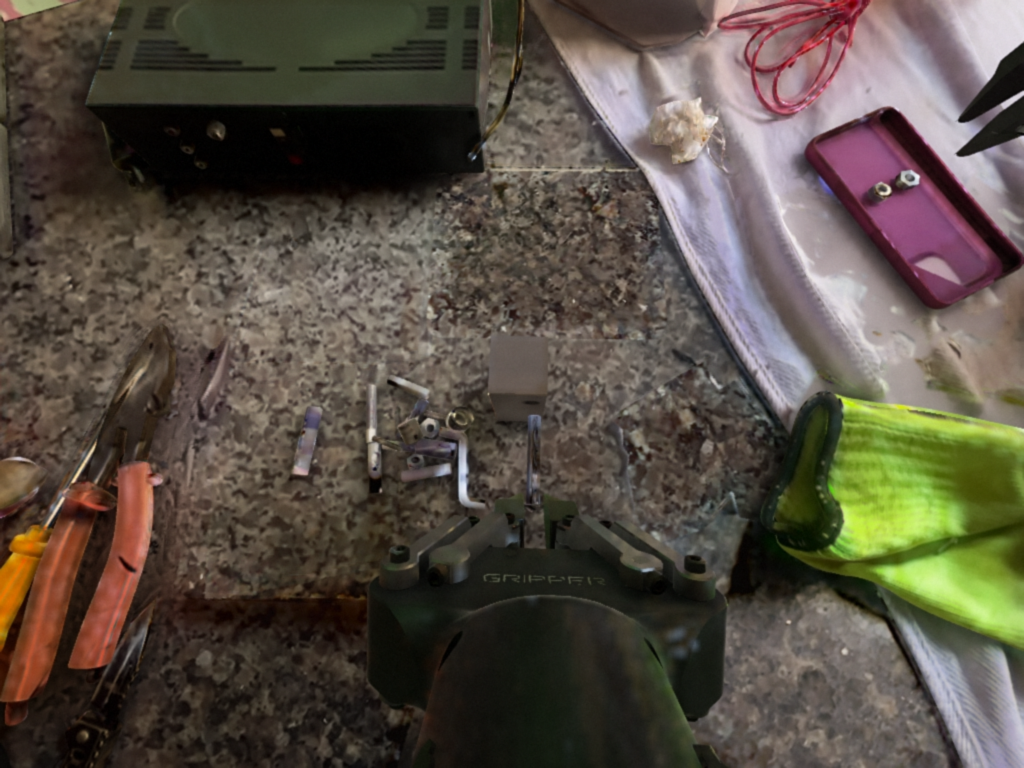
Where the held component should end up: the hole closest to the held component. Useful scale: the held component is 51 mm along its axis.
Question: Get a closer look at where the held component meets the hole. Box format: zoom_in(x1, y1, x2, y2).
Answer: zoom_in(500, 370, 600, 470)
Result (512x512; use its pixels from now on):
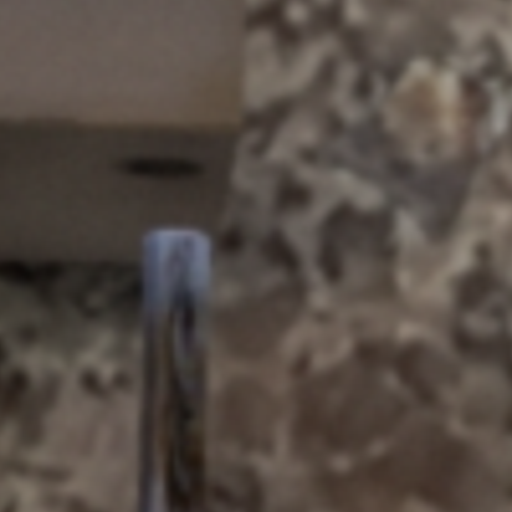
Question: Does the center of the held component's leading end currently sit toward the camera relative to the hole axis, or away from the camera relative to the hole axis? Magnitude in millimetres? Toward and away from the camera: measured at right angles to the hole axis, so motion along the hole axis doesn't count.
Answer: Can't tell exactly from this view: somewhere between 6.0 mm toward and 5.0 mm away. A closer look or another angle would help.
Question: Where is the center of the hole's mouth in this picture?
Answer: (158, 168)
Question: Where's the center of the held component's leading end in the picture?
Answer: (177, 235)
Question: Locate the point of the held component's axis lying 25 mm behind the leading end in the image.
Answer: (172, 471)
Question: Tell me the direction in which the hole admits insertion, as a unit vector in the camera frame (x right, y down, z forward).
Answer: [0.04, -0.96, 0.27]
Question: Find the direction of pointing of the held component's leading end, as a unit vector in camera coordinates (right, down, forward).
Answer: [0.03, -0.97, 0.26]
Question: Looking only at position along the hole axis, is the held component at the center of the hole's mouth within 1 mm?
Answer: no
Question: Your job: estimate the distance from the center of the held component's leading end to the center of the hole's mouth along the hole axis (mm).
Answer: 6.8 mm
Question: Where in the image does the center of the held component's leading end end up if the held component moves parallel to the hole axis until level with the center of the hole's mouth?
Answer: (178, 173)
